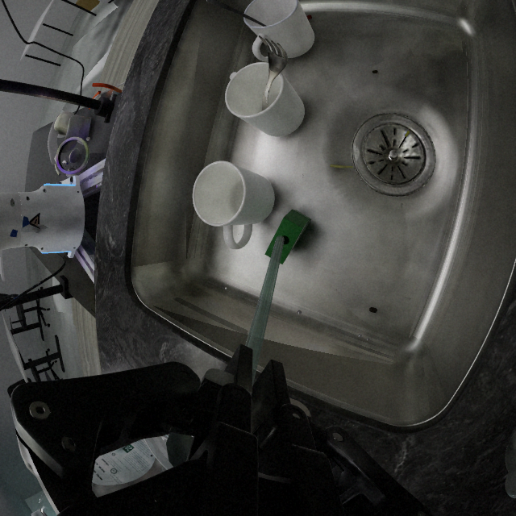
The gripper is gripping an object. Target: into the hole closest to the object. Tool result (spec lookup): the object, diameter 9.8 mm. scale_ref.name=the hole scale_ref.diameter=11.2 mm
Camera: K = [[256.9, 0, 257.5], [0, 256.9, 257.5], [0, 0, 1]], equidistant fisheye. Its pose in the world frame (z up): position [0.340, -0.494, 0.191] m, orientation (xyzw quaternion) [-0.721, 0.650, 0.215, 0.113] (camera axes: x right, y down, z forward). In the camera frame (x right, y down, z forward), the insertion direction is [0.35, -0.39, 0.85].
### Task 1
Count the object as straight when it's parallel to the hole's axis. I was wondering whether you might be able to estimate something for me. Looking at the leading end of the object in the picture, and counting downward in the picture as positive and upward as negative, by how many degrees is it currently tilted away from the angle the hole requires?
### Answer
-2°

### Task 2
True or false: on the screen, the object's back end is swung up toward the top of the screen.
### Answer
False

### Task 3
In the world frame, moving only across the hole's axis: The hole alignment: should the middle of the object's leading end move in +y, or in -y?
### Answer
-y

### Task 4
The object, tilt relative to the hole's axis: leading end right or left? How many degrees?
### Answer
Left, 11 degrees

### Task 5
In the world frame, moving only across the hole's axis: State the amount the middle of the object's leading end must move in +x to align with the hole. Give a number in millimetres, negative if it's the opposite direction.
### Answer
-1.9

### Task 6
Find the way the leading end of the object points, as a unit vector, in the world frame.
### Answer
[0.30, 0.30, -0.91]

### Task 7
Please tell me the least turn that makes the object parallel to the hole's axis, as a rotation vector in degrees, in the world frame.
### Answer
[-10, 2, -3]

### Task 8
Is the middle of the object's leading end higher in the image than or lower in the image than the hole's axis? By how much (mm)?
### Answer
Higher, 1.8 mm

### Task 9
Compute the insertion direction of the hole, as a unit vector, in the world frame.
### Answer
[0.27, 0.12, -0.96]
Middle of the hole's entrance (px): (284, 240)
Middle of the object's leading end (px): (280, 239)
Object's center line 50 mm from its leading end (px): (275, 258)
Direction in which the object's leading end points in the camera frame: [0.17, -0.44, 0.88]
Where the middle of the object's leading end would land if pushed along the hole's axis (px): (281, 238)
